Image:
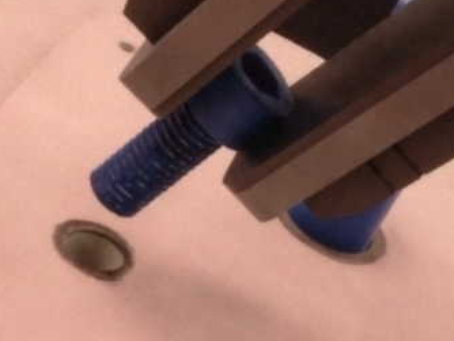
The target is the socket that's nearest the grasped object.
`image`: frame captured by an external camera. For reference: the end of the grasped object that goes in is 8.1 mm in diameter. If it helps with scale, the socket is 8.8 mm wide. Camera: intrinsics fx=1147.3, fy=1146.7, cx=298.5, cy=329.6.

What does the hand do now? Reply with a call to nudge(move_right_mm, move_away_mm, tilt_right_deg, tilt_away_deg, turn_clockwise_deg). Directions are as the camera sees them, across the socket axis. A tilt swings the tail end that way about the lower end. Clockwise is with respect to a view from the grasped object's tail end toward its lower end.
nudge(0.9, 2.6, -23, 2, 0)
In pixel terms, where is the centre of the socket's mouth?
[95, 249]
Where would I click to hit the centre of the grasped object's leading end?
[112, 194]
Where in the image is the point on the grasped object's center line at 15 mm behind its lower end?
[188, 132]
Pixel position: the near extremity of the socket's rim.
[87, 266]
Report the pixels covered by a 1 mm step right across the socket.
7.1
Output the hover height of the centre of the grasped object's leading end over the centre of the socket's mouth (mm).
11.6
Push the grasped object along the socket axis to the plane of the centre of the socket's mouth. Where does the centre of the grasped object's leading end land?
[84, 256]
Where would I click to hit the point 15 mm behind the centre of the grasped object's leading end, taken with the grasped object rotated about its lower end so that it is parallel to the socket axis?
[150, 105]
